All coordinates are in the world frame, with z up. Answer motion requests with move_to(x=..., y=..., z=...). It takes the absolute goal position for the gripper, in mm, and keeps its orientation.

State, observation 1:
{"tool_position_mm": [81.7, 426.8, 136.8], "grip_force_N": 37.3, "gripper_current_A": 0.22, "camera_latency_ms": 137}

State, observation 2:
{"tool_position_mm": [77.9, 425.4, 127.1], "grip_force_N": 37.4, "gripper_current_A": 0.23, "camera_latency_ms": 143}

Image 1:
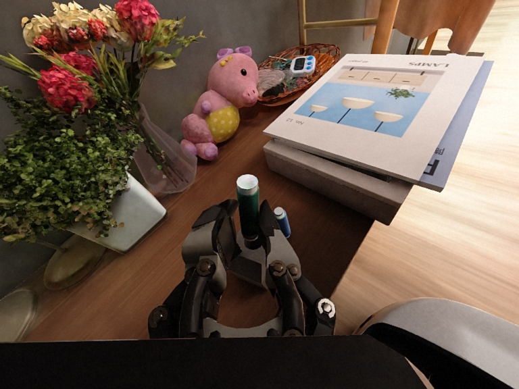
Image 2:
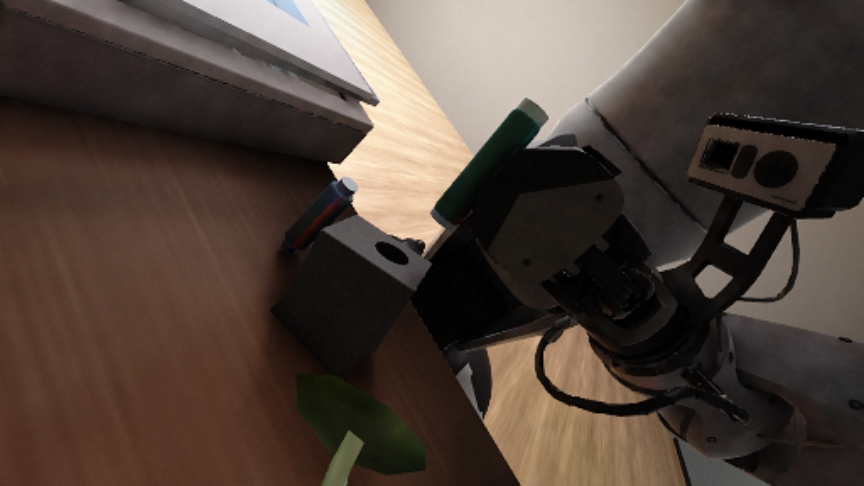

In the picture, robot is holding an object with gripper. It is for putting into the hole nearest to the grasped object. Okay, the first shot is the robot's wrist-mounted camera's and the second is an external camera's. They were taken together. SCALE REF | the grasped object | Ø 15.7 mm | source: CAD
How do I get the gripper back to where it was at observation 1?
move_to(x=81.7, y=426.8, z=136.8)
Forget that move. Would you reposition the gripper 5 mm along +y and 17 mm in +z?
move_to(x=77.9, y=430.4, z=144.1)
